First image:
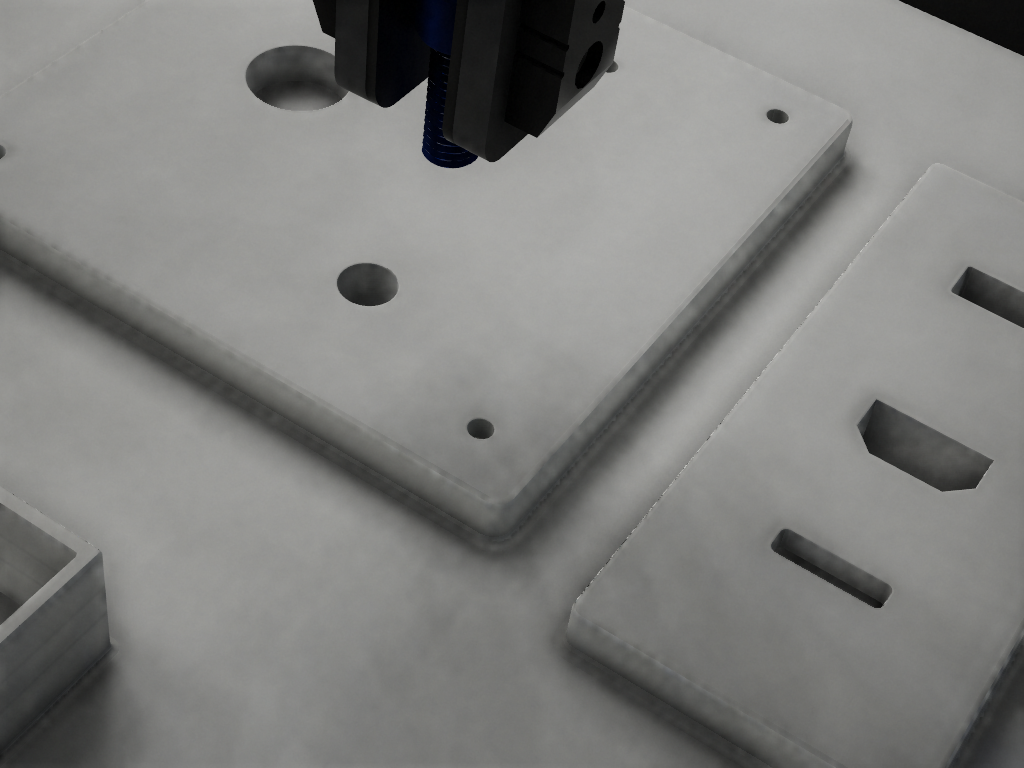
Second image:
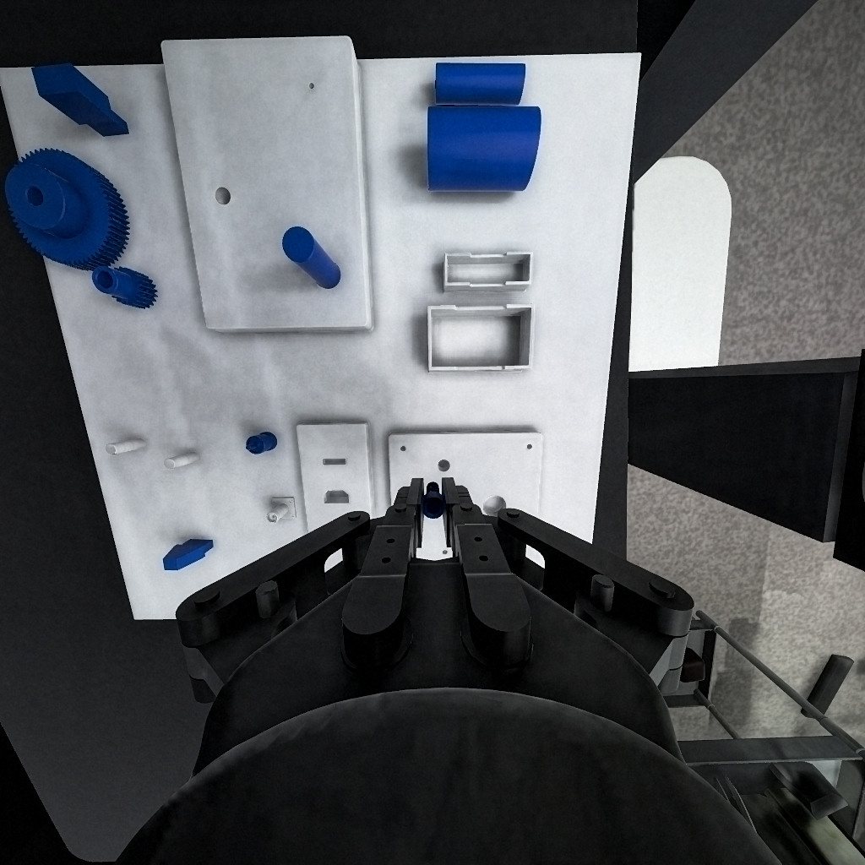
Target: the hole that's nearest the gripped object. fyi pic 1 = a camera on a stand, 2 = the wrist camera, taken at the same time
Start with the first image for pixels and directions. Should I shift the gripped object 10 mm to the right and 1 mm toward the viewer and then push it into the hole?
Not yet. That move goes the wrong way. Move the gripped object 10 mm to the left and 1 mm toward the viewer. Then push it straight in.
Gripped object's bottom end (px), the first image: (451, 150)
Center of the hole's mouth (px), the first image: (367, 283)
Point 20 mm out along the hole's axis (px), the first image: (375, 181)
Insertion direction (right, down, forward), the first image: [-0.11, 0.68, 0.73]
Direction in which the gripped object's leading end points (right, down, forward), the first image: [-0.10, 0.69, 0.72]
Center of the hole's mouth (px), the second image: (443, 465)
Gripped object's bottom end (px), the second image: (432, 487)
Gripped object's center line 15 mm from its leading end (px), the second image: (433, 497)
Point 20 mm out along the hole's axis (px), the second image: (444, 474)
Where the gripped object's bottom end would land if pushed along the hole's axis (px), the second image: (432, 474)
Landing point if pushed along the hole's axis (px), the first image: (436, 285)
